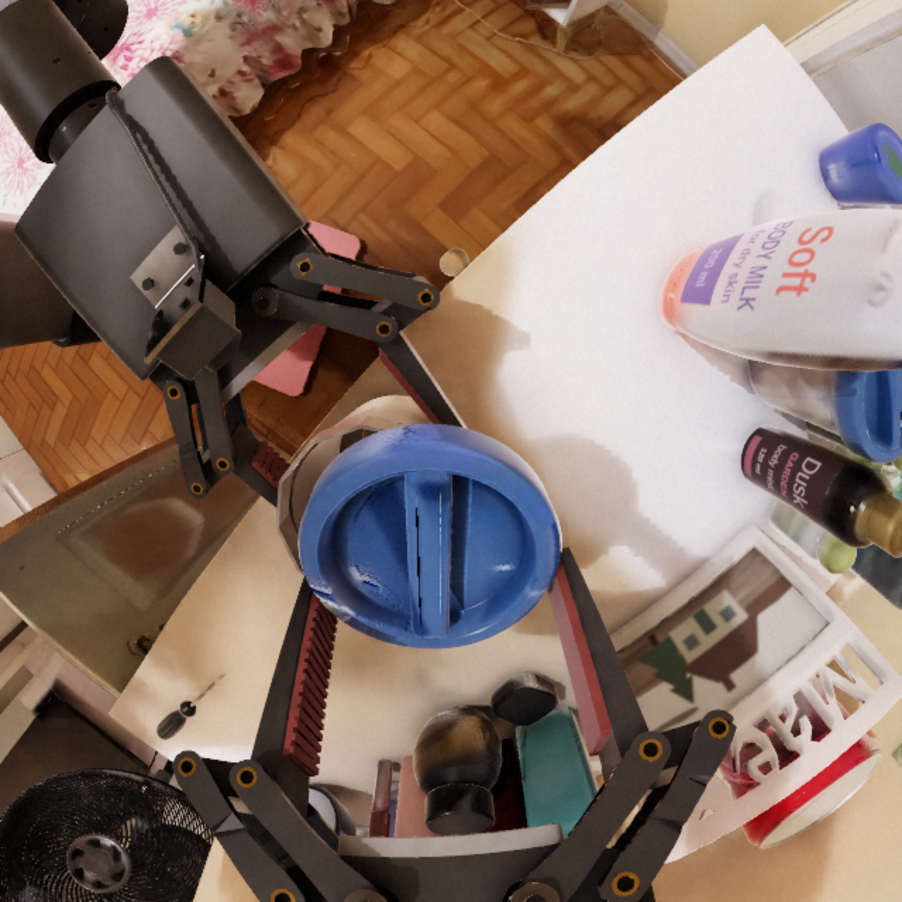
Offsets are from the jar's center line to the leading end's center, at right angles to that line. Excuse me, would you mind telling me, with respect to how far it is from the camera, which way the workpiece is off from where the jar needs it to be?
Too near the camera
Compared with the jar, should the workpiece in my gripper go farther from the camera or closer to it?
It should go farther from the camera.
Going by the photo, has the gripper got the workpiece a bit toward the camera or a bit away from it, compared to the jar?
A bit toward the camera, 5.1 mm.
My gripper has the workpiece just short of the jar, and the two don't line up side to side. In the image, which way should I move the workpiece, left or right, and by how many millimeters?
Left, 21.0 mm
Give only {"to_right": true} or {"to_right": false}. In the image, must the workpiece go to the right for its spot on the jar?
{"to_right": false}
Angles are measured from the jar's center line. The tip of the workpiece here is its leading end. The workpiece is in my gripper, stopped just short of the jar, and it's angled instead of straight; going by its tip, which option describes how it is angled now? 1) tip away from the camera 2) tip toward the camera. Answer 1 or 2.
2
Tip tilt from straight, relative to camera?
9° toward the camera.
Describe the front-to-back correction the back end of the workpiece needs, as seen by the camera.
Leaning toward the camera
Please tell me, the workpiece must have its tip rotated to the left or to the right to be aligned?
To the right.
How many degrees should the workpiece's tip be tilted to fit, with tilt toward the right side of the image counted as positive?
3°
